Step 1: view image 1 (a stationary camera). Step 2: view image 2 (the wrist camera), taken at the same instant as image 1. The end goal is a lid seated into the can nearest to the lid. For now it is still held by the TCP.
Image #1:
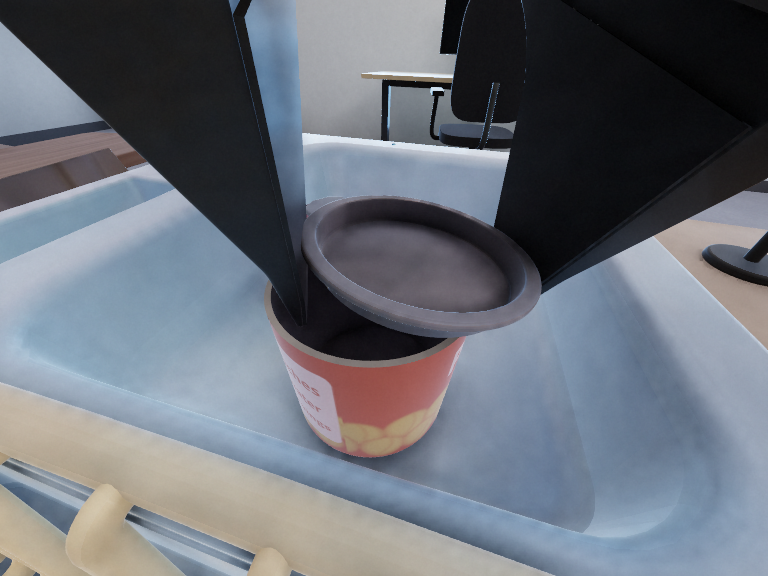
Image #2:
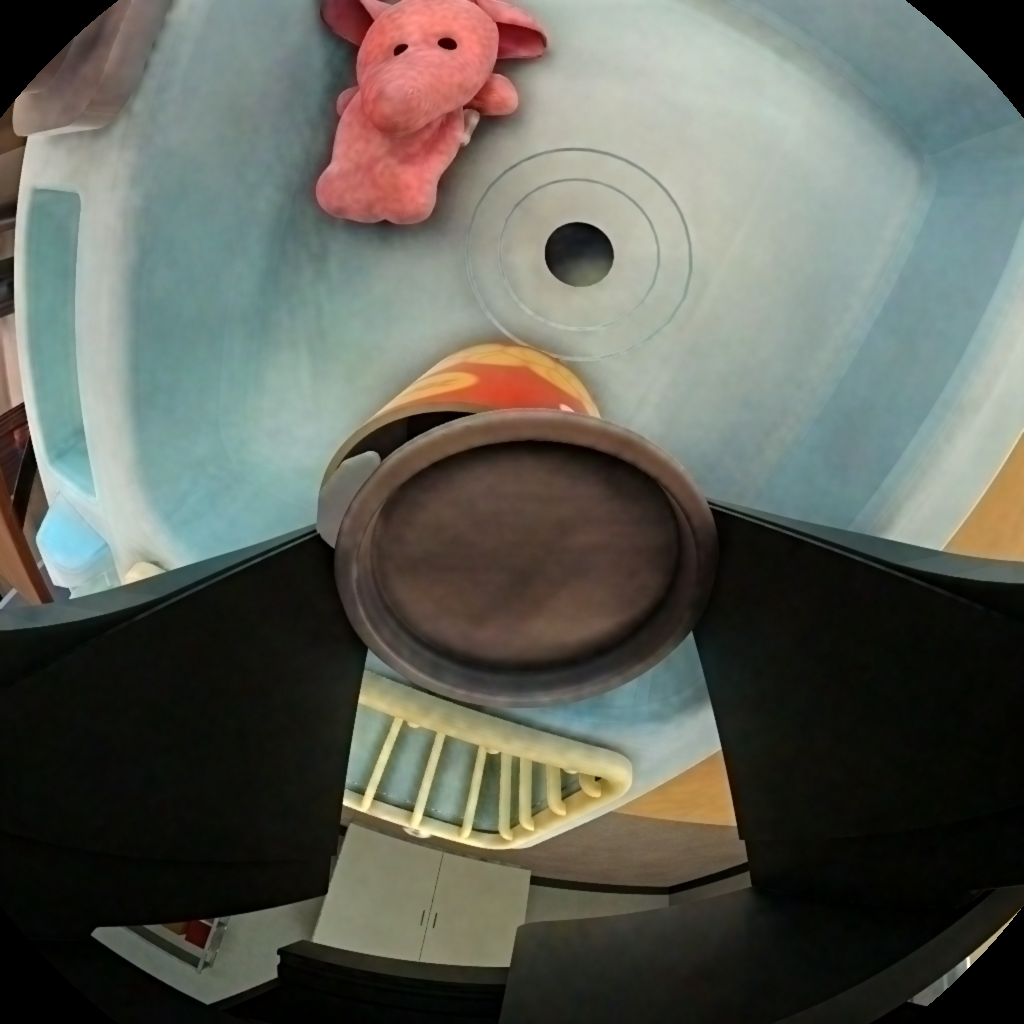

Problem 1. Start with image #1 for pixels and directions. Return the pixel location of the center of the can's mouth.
(372, 280)
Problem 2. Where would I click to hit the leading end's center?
(415, 264)
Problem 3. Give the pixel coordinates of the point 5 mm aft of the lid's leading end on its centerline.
(419, 250)
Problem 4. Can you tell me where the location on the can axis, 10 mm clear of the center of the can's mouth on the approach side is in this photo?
(372, 253)
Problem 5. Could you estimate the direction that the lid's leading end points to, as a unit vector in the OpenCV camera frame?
[-0.17, 0.77, 0.61]
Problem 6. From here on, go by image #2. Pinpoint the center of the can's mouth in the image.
(462, 554)
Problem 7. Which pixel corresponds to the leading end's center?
(527, 571)
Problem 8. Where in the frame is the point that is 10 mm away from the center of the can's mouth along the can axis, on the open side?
(450, 589)
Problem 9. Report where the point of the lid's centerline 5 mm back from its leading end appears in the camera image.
(528, 589)
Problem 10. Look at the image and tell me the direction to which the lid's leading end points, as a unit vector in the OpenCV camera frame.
[-0.02, -0.54, 0.84]
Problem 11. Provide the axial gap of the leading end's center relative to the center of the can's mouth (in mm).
4.4 mm
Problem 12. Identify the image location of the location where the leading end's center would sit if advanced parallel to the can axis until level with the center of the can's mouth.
(529, 556)
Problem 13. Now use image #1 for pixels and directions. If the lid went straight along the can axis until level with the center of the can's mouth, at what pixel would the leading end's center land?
(413, 276)
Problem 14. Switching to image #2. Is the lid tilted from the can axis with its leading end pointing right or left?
left
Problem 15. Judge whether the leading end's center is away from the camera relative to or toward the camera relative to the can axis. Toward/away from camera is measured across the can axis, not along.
toward
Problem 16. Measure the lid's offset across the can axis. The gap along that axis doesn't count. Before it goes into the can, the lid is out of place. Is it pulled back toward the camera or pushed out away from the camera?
Pulled back
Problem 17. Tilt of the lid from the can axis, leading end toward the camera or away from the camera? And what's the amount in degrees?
away, 3°
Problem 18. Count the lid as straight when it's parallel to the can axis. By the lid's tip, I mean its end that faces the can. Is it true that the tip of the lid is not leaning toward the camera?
Yes
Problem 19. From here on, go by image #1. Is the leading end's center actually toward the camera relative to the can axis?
no
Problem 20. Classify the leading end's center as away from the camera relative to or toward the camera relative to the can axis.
away
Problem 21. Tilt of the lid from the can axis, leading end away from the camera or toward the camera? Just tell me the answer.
toward
